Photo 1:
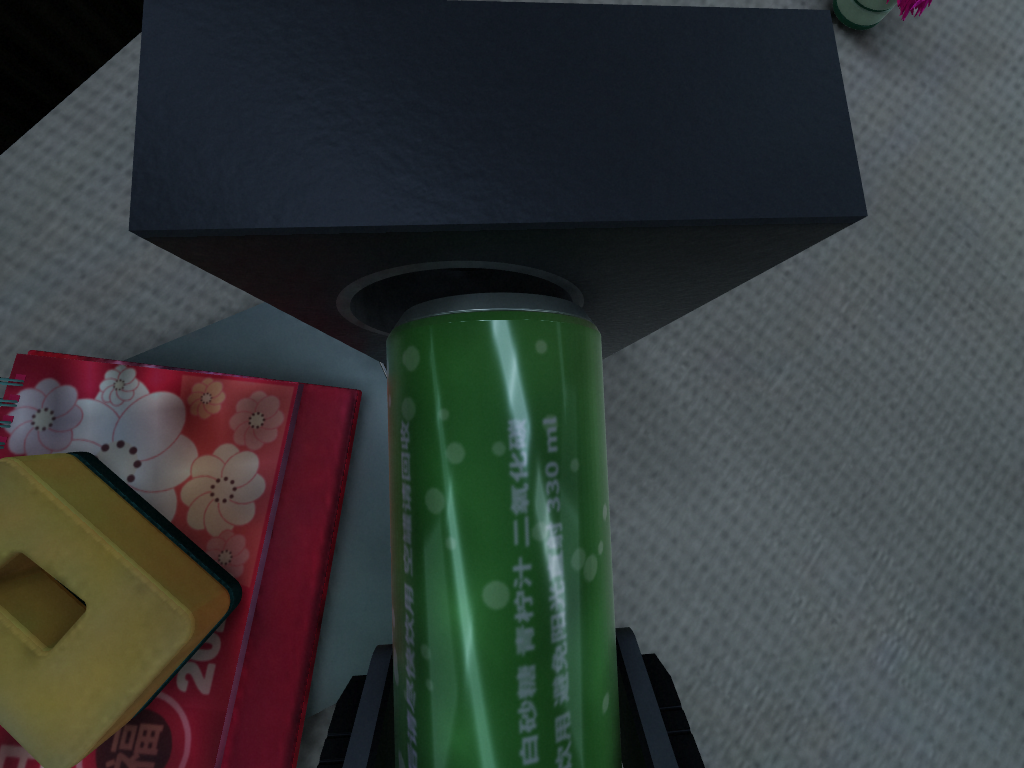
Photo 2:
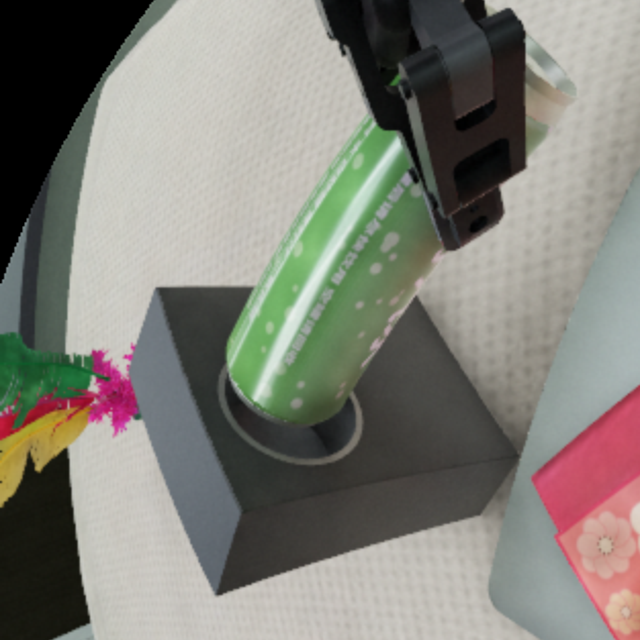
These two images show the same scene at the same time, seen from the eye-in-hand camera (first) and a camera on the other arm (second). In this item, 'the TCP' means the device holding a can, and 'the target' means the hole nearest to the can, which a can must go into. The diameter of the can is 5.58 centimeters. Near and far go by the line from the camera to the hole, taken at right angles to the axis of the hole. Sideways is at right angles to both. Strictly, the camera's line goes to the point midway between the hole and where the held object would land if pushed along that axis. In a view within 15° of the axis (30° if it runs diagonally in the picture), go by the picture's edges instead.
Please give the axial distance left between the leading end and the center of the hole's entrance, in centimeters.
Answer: 0.2 cm
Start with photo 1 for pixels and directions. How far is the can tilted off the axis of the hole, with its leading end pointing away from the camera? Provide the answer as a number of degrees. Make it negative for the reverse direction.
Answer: -4
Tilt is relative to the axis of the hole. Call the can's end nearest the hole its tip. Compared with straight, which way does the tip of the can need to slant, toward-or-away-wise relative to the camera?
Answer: Away from the camera
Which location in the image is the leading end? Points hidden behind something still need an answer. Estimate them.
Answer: (494, 318)
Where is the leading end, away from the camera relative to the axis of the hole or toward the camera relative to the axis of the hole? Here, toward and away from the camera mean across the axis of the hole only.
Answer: Toward
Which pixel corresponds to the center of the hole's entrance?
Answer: (466, 315)
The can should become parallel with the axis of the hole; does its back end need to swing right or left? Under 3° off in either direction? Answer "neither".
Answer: neither
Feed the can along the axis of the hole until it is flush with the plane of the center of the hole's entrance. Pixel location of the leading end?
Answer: (494, 310)
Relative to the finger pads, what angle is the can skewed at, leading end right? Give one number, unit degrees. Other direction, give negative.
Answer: 0
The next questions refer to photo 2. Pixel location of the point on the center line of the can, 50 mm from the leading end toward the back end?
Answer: (344, 273)
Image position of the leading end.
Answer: (280, 382)
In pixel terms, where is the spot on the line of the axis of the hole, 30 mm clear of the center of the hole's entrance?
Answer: (323, 336)
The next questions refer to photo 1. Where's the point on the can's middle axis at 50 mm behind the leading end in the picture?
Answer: (501, 503)
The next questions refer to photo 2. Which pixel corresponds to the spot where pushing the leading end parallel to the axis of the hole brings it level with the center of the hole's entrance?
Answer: (278, 387)
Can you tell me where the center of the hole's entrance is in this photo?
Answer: (292, 401)
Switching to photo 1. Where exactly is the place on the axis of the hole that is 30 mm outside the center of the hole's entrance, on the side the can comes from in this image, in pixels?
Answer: (471, 422)
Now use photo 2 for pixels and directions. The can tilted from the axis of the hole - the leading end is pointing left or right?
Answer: Left
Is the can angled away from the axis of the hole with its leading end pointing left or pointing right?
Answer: Left
